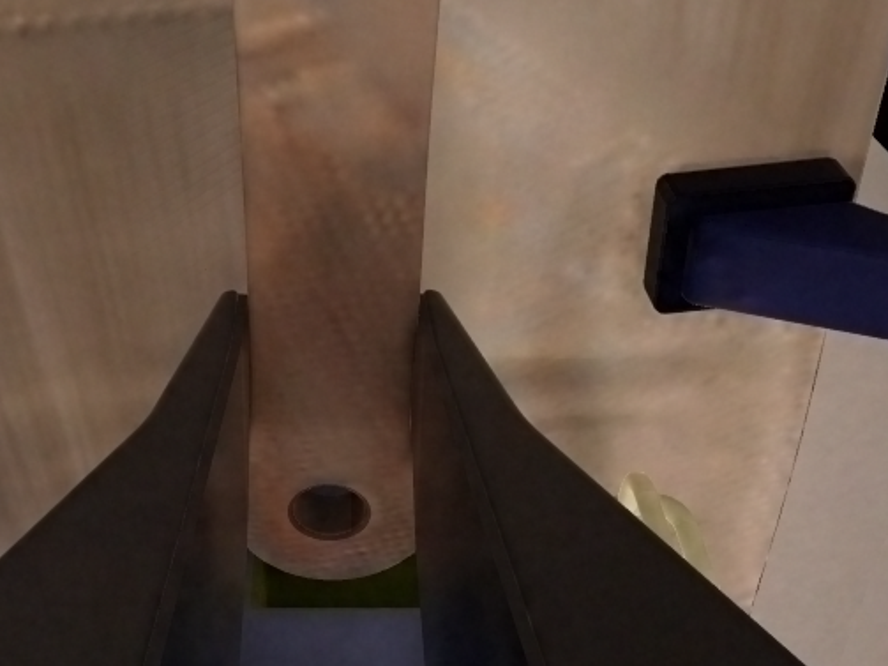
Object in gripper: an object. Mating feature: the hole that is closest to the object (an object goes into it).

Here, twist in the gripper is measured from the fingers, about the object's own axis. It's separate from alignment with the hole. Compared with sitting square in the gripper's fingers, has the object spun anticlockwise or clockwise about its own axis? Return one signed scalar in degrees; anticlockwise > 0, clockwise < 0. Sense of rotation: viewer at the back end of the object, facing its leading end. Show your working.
Across its leading end, its midline runs from (285, 558) to (374, 561)
Square in the fingers, that would run from (284, 559) to (374, 560)
So it's rolled about 1° clockwise
Answer: -1

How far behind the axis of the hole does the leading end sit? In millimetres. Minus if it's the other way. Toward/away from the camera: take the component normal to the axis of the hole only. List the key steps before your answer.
Leading end at (329, 560), hole at (362, 580)
Gap along the axis ≈ 7.2 mm
Pushed straight in, it lands at (330, 595)
Its miss has a component of 15.2 px toward the viewer
Scale that way ≈ 5.85 px/mm
Offset = 15.2 / 5.85 = 2.6 mm
Answer: -2.6

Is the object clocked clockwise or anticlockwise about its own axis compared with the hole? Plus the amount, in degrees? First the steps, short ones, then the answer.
Across its leading end, its midline runs from (285, 558) to (374, 561)
Matched to the hole, that would run from (285, 559) to (374, 560)
So it's rolled about 1° clockwise
Answer: clockwise, 1 degree

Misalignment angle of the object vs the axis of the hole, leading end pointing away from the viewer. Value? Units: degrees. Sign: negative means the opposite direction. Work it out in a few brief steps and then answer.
Leading end at (329, 560)
50 mm back along its center line: (334, 241)
If it were straight, that would be at (323, 237)
The difference has a component of 4.3 px toward the viewer
At about 5.37 px/mm, that's 4.3 / 5.37 = 0.8 mm
Its back end leans asin(0.8 / 50) = 1° that way, so its leading end points away from the viewer
Answer: 1

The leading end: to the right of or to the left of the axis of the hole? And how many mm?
left, 4.4 mm

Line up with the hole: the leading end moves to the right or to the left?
right
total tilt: 2 degrees
